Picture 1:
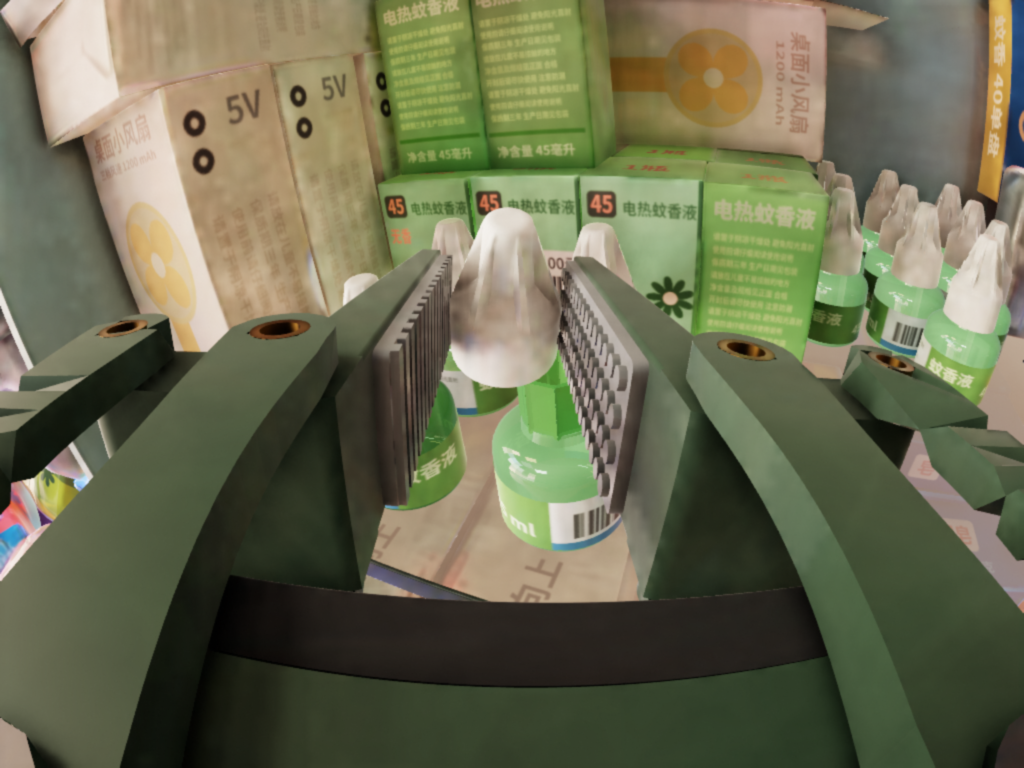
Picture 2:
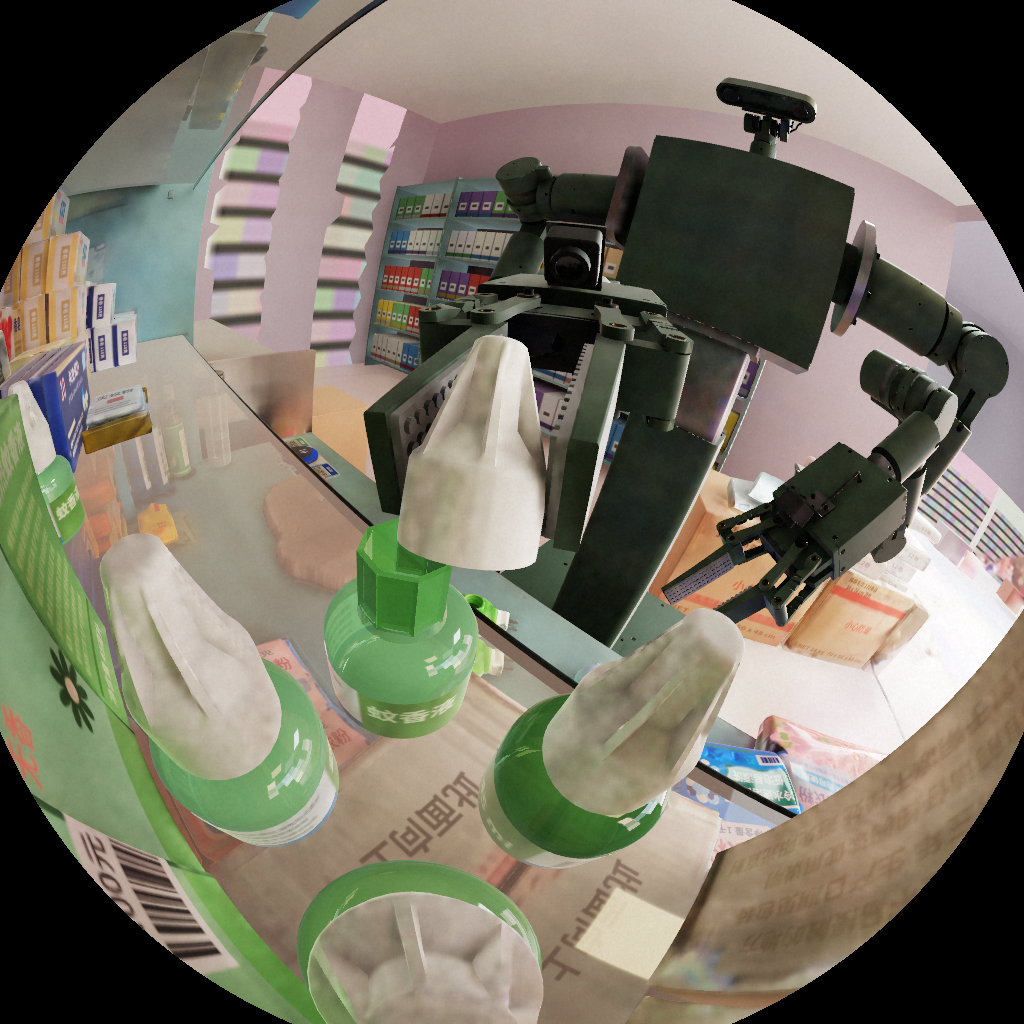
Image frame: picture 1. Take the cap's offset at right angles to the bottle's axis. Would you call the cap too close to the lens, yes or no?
No

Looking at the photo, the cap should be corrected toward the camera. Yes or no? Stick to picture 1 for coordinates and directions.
Yes

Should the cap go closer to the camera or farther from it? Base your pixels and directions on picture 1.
Closer

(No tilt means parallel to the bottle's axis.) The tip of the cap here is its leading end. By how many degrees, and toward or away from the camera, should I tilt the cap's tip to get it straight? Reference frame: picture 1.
20 degrees, toward the camera.

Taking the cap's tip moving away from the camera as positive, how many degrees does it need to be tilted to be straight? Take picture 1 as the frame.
-20°

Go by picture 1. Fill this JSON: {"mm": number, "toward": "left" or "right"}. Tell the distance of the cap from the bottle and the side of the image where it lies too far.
{"mm": 12.8, "toward": "left"}

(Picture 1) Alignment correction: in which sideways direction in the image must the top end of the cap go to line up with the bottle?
Left
